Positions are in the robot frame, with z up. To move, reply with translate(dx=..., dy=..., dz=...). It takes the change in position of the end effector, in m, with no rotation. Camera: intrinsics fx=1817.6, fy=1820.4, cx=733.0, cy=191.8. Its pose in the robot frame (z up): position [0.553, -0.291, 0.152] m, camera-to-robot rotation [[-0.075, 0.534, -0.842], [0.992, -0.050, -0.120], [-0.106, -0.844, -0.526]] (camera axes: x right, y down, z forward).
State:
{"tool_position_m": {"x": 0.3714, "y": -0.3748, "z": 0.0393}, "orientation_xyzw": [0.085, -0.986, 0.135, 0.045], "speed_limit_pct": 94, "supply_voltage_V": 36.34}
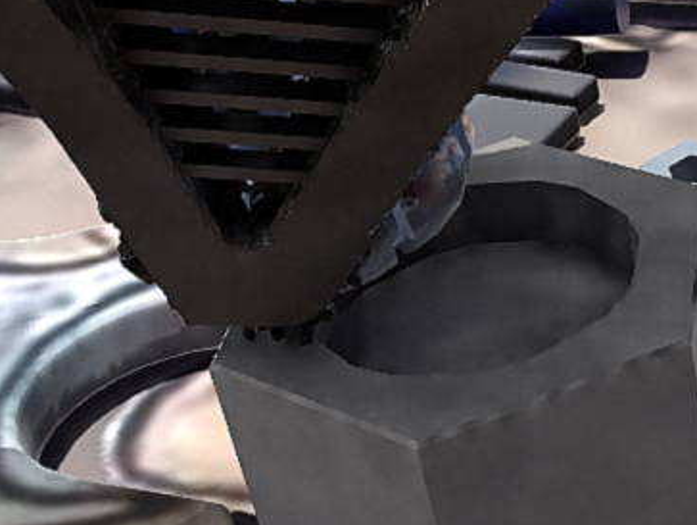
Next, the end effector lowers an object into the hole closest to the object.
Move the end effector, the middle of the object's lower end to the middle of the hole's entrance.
translate(dx=0.0065, dy=0.0178, dz=-0.0051)

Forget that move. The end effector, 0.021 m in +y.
translate(dx=0.0000, dy=0.0210, dz=0.0000)
